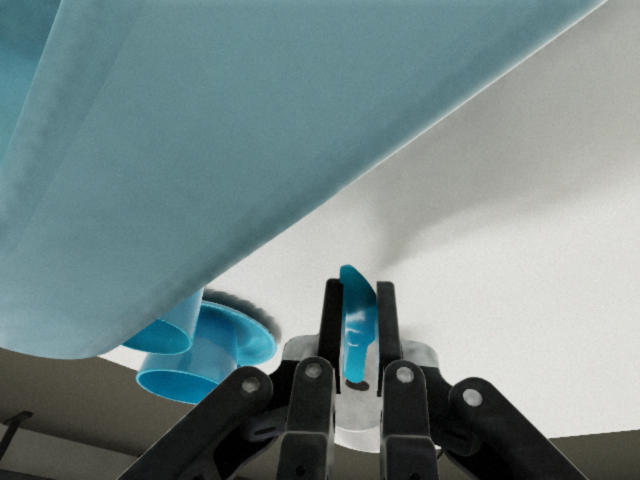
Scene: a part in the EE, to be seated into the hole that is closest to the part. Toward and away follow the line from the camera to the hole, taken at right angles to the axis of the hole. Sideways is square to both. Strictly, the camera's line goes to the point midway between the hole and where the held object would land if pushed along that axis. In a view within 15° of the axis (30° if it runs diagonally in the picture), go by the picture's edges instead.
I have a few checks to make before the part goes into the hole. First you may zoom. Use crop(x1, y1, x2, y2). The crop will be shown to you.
crop(310, 320, 410, 420)
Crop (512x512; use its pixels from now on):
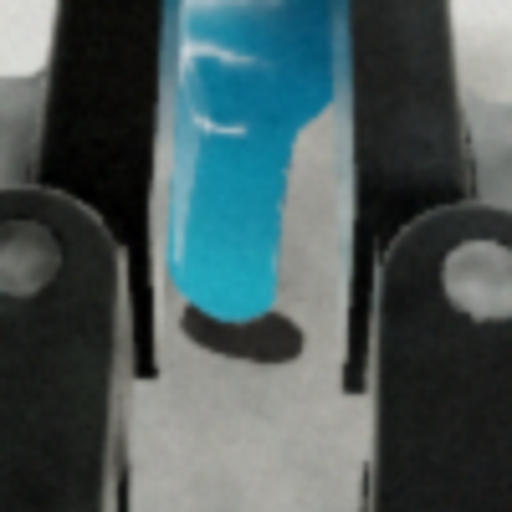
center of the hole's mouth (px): (241, 331)
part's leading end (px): (220, 310)
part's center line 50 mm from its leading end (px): (232, 109)
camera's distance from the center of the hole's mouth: 25.7 cm
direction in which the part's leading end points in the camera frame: [0.04, 0.63, 0.78]
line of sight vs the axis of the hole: 22.3°
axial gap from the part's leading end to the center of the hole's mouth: 14.8 mm
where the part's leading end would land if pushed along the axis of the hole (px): (242, 358)
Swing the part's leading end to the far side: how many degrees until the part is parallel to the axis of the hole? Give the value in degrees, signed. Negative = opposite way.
-5.2
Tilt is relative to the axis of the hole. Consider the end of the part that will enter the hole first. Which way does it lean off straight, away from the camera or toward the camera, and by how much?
Away from the camera, 5.2°
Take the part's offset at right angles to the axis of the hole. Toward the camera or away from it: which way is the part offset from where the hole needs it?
Toward
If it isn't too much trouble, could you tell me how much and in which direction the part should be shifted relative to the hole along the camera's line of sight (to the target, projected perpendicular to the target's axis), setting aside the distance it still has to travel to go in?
3.0 mm away from the camera
